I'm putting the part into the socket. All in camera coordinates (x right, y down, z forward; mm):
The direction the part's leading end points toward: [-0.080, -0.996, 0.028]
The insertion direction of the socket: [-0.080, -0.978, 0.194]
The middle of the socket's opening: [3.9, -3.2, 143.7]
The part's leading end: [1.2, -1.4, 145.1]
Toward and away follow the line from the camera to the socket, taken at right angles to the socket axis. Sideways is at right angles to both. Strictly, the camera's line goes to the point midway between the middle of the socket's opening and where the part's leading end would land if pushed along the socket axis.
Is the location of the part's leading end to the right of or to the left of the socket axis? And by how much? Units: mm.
Left, 3 mm
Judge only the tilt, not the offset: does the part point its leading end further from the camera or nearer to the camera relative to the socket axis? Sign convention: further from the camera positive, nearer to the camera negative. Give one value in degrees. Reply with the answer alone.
-10
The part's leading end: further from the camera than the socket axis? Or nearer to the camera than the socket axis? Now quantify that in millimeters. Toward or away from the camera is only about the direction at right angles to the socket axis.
Further, 2 mm
